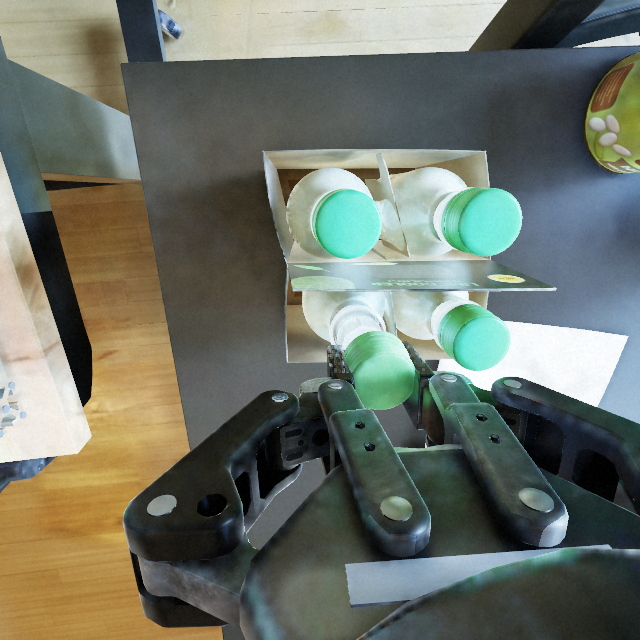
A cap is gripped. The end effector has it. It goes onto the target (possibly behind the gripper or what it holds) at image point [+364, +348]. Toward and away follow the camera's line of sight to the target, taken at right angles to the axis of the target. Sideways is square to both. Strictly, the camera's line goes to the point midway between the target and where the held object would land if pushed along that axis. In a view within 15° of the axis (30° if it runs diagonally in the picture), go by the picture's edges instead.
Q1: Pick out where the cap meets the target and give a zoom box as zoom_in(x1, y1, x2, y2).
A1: zoom_in(320, 300, 420, 400)
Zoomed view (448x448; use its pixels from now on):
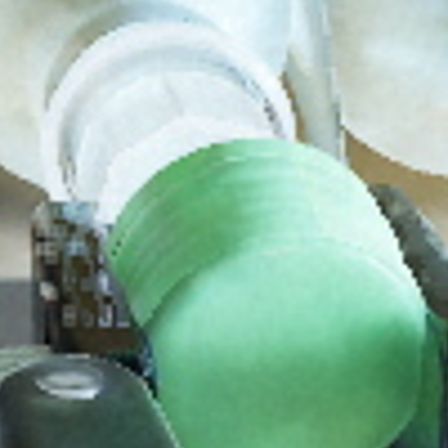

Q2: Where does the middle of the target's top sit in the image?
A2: [201, 217]

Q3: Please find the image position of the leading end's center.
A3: [243, 265]

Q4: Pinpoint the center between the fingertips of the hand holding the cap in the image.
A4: [215, 288]

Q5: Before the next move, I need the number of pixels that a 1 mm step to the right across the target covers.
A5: 10.8

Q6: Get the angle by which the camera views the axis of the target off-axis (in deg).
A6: 24.5 deg

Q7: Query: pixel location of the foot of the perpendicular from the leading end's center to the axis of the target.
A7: [213, 243]

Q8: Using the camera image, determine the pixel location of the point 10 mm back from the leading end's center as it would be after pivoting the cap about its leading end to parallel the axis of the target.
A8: [267, 313]

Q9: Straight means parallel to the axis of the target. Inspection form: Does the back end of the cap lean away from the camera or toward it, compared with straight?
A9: The back end leans 5.8° away from the camera.

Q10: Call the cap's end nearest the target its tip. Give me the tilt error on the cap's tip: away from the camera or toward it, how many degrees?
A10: Toward the camera, 5.8°

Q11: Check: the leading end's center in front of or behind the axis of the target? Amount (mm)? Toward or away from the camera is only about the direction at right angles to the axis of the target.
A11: Behind, 3.2 mm

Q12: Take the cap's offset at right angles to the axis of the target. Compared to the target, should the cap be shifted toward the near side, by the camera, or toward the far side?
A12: Toward the near side, 3.2 mm.

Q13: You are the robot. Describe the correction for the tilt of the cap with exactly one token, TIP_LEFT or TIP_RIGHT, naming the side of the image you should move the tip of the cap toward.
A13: TIP_LEFT

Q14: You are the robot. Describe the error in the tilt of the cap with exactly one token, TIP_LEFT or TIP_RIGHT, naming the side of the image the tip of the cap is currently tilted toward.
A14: TIP_RIGHT
